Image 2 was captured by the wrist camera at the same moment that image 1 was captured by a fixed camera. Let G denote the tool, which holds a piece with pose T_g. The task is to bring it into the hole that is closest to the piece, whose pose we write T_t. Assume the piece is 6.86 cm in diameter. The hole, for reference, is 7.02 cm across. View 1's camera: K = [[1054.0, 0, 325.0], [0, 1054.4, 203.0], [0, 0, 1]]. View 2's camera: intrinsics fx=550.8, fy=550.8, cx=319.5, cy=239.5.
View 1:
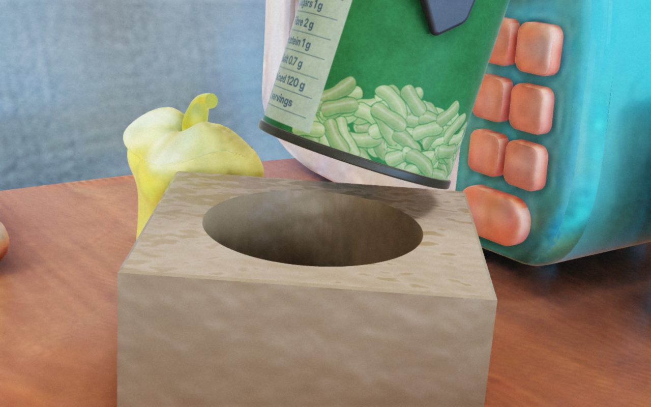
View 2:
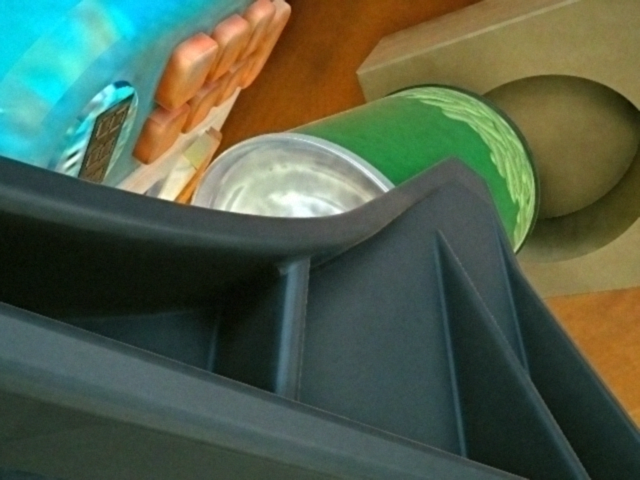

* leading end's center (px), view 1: [353, 157]
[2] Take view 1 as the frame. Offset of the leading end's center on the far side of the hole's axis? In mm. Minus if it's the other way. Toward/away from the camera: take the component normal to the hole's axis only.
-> 31.8
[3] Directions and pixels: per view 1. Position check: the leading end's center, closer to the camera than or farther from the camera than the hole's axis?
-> farther
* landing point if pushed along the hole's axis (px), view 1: [350, 196]
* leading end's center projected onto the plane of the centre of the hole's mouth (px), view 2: [437, 170]
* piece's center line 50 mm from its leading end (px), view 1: [399, 16]
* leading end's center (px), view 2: [432, 188]
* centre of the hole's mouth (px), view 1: [313, 224]
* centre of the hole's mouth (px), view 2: [538, 178]
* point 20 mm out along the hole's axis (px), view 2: [540, 207]
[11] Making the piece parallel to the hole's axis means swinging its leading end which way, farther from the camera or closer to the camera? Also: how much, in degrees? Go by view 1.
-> farther, 12°
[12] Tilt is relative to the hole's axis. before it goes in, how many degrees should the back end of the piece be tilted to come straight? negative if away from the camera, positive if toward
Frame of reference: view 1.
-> +12°
